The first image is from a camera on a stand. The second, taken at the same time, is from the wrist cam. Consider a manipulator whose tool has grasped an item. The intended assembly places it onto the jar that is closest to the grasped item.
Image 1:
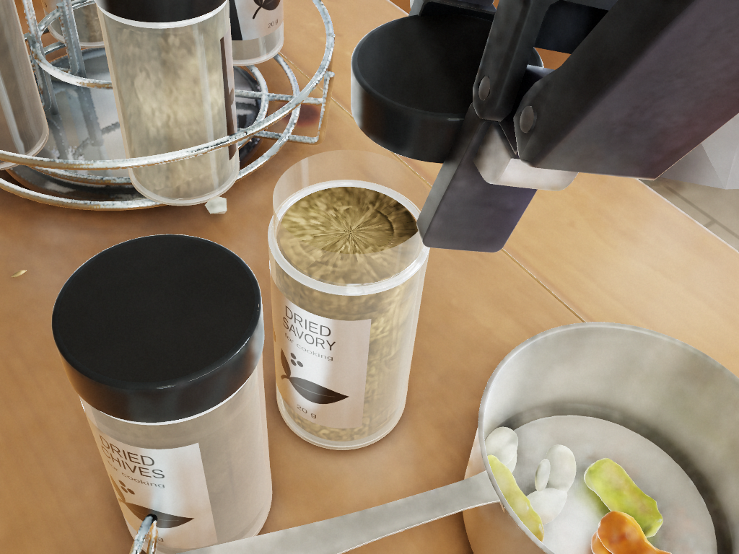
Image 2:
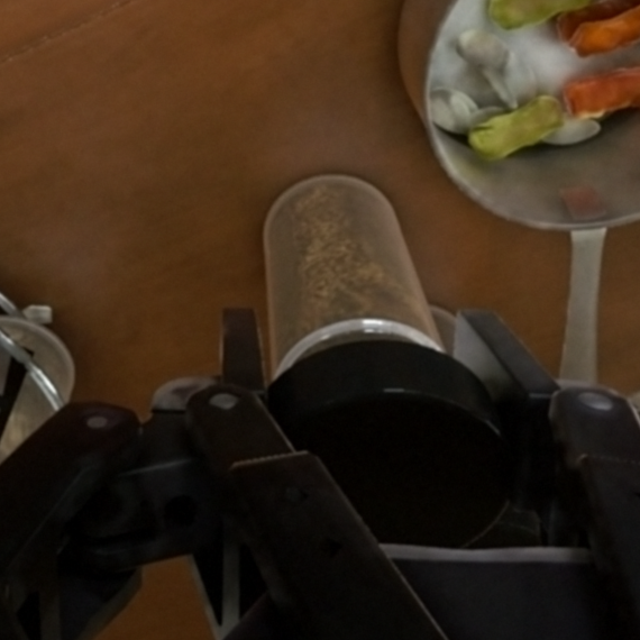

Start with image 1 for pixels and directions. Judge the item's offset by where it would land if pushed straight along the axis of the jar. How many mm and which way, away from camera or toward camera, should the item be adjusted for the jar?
11.2 mm toward the camera.

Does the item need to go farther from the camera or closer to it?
Closer to the camera, by 11.2 mm.

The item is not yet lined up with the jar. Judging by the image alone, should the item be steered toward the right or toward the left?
Toward the left

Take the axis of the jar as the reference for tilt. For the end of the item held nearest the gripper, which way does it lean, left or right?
left
